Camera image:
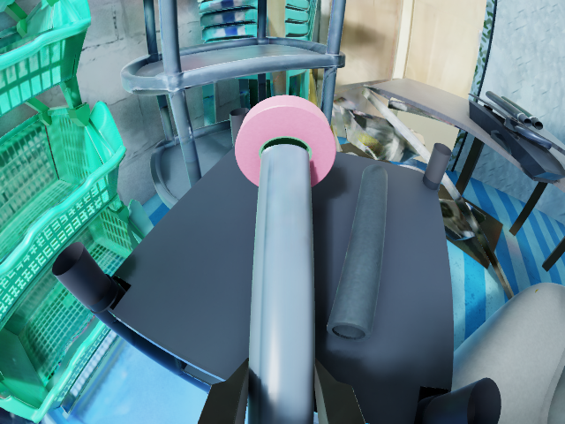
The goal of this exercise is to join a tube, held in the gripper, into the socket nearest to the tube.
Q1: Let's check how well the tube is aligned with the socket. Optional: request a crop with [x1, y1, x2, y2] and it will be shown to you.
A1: [120, 90, 390, 360]
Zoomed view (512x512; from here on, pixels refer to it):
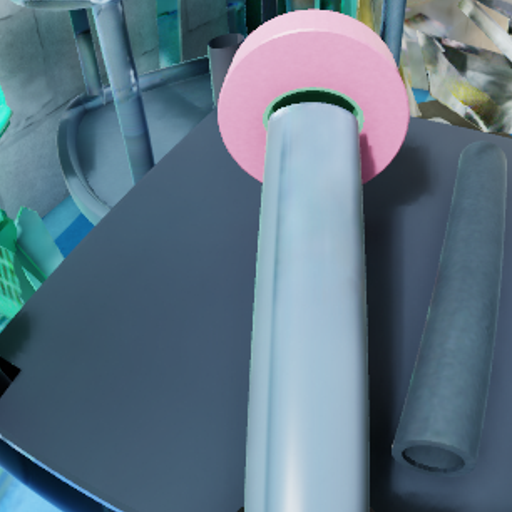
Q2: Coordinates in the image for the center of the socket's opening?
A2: (313, 120)
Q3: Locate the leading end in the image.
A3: (313, 124)
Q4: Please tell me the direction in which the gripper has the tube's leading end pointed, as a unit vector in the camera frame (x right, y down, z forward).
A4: [0.02, -0.87, 0.49]
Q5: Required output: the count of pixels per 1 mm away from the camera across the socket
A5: 2.3
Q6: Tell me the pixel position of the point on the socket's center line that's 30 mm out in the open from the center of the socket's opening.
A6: (313, 164)
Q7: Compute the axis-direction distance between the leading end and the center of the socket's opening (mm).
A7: 6.5 mm
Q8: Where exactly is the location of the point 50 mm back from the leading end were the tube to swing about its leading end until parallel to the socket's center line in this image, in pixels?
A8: (312, 211)
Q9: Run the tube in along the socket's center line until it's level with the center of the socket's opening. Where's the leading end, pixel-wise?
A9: (313, 116)
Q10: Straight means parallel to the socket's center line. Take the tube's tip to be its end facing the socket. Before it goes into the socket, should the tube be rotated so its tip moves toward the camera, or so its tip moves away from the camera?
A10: It should be rotated so its tip moves away from the camera.
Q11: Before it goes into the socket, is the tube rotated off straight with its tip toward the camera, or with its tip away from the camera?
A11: It's rotated with its tip toward the camera.
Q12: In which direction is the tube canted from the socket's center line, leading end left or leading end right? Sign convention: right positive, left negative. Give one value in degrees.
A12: 0
